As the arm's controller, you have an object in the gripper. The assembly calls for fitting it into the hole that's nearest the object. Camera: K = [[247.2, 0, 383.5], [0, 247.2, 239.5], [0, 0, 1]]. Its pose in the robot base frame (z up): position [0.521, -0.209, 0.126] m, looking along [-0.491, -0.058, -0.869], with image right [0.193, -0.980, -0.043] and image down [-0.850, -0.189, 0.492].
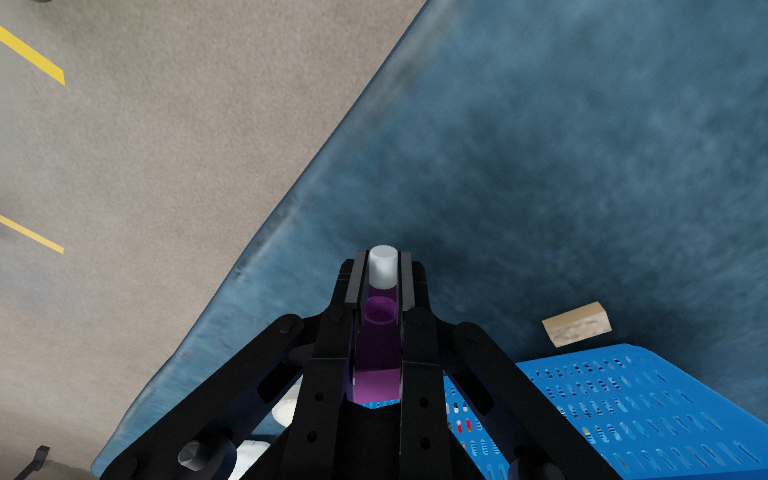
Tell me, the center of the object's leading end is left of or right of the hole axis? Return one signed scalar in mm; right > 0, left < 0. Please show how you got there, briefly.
Leading end at (382, 280), hole at (380, 309)
Gap along the axis ≈ 24.9 mm
Pushed straight in, it lands at (380, 312)
Its miss has a component of 0.4 px right
Scale that way ≈ 1.64 px/mm
Offset = 0.4 / 1.64 = 0.2 mm
So: 0.2
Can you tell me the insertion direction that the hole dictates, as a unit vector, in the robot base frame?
[-0.99, -0.13, 0.00]
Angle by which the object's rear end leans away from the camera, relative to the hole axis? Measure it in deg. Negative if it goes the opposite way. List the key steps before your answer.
If it were straight, the object would be seen about 51° from end-on
It's seen about 52° from end-on
Its rear end leans 52 - 51 = 1° away from the camera, so its leading end points toward the camera
So: 1
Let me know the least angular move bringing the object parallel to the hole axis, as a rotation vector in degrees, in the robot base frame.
[0, -1, -2]
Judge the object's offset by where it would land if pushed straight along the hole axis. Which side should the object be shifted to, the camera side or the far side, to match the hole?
The far side, 2.5 mm.
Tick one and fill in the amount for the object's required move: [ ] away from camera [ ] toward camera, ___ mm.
Away from camera, 2.5 mm
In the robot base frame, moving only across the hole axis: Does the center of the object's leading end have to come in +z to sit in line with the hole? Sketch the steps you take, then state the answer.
Move right ≈ -0.3 mm, along [0.13, -0.99, 0.00]
Move away from the camera ≈ 2.5 mm, along [0.00, 0.00, -1.00]
z: -0.3 × 0.0 + 2.5 × -1.0 = -2.5 mm
So: No
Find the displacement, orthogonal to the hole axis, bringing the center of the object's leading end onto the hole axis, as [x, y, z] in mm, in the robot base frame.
[0.0, 0.3, -2.5]
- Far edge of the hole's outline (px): (381, 297)
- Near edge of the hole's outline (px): (379, 322)
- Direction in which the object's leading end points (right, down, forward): [-0.04, 0.88, 0.48]
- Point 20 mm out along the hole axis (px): (382, 284)
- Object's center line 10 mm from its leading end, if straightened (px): (384, 265)
